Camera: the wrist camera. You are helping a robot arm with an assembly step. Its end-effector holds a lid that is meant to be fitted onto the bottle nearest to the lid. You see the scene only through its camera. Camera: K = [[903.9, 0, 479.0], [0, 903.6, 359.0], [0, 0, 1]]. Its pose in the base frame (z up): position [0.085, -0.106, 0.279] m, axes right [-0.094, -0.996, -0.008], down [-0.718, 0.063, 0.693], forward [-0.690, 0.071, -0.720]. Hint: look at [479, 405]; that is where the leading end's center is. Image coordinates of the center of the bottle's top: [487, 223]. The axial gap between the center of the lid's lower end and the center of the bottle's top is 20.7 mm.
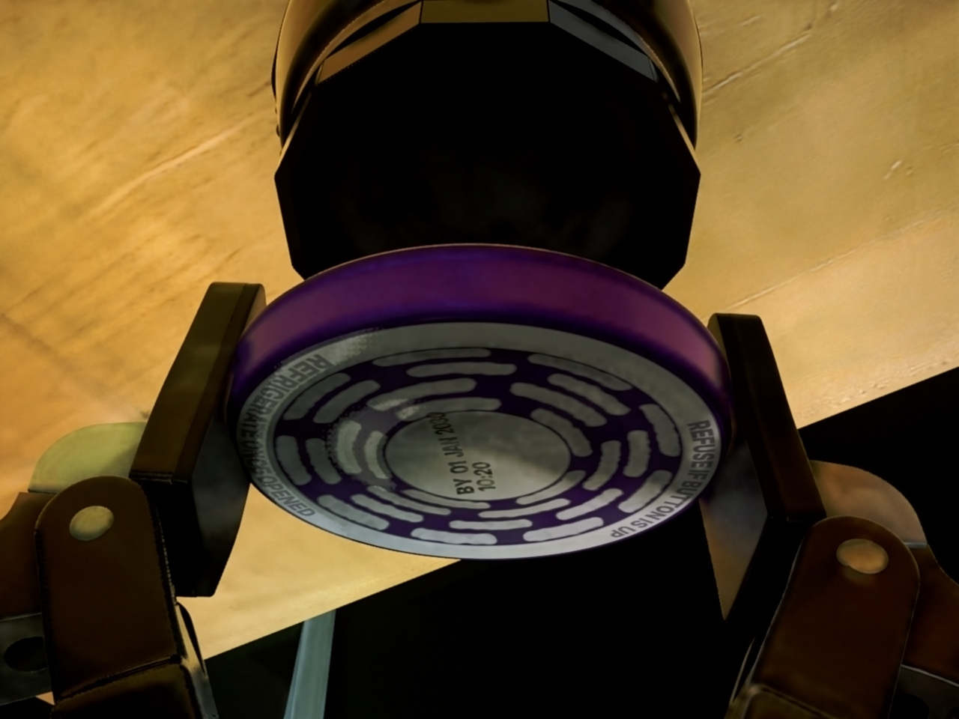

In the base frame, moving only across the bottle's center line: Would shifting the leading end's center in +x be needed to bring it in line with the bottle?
yes
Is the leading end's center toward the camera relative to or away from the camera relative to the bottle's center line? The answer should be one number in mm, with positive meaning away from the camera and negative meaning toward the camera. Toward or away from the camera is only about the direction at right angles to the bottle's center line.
16
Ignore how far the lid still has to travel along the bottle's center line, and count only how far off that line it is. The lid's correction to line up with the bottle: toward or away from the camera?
Toward
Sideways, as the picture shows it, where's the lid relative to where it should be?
Too far left
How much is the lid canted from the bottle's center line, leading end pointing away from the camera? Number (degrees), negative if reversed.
-11.2
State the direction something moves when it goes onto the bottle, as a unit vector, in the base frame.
[0.00, 0.00, -1.00]
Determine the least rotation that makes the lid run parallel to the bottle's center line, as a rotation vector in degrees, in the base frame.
[2, 11, 0]
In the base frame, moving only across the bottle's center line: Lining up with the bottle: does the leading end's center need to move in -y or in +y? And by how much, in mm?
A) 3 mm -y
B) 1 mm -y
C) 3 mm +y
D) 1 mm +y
A
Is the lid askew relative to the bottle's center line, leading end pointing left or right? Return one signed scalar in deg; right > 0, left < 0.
0.8
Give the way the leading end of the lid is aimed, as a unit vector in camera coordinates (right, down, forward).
[0.02, -0.82, 0.57]
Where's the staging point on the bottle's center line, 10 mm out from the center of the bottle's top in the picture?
[487, 266]
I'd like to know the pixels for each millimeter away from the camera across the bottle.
5.8
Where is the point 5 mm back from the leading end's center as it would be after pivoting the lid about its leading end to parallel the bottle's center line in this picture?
[478, 433]
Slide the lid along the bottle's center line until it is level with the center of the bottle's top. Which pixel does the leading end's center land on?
[480, 307]
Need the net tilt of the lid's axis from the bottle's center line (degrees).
11.3°
